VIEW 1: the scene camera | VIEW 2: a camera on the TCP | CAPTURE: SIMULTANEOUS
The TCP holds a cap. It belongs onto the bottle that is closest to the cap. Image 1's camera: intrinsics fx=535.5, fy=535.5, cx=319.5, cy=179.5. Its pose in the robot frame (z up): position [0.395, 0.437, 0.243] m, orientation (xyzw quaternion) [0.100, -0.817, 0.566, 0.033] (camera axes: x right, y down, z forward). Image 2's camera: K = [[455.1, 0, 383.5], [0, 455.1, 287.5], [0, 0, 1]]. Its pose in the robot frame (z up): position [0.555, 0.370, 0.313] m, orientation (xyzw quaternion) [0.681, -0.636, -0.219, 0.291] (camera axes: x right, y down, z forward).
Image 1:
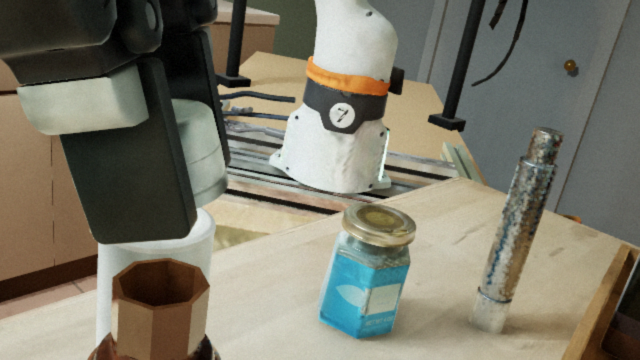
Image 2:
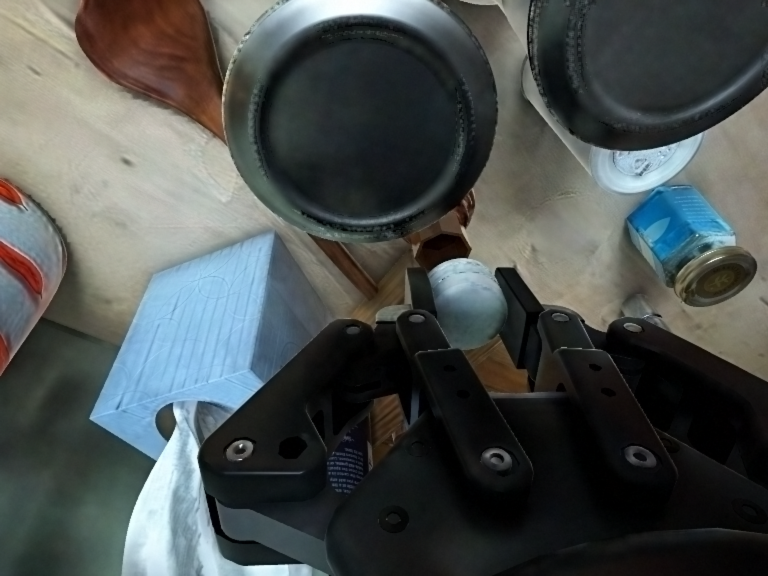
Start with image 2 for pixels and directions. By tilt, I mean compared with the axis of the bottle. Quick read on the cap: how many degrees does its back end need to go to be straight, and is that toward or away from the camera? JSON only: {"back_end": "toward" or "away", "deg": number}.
{"back_end": "away", "deg": 13.7}
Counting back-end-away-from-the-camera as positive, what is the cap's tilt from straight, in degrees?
-13.7 degrees
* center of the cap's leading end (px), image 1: (168, 192)
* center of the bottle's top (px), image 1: (161, 281)
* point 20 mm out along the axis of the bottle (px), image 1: (166, 212)
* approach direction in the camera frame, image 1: [-0.17, 0.92, 0.36]
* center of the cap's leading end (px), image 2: (458, 292)
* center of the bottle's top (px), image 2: (443, 253)
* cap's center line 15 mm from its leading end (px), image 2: (466, 312)
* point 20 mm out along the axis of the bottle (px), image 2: (451, 285)
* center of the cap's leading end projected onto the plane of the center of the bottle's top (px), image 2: (447, 252)
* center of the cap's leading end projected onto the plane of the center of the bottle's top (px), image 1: (162, 277)
